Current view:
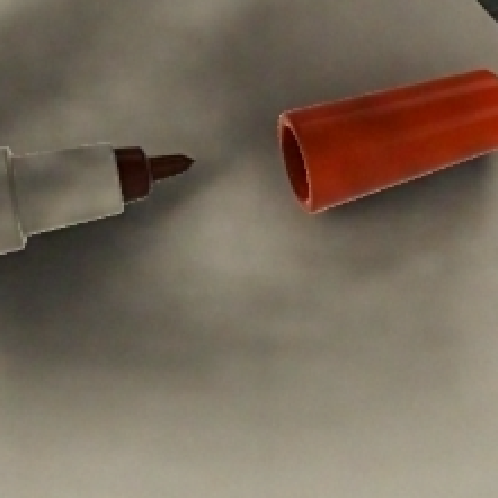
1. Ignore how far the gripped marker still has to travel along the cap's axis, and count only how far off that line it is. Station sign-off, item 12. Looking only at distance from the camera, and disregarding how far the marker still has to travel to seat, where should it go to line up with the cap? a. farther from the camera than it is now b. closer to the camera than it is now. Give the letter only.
b
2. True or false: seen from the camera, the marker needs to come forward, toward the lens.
True
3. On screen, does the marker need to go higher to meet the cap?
No
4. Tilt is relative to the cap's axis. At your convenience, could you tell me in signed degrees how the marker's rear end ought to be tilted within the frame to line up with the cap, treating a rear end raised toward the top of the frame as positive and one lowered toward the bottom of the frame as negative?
-4°
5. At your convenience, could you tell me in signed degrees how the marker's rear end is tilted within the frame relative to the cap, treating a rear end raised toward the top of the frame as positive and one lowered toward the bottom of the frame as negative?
+4°
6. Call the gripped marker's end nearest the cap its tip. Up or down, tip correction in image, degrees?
Up 4°
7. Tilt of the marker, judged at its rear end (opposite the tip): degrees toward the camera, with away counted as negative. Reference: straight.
4°
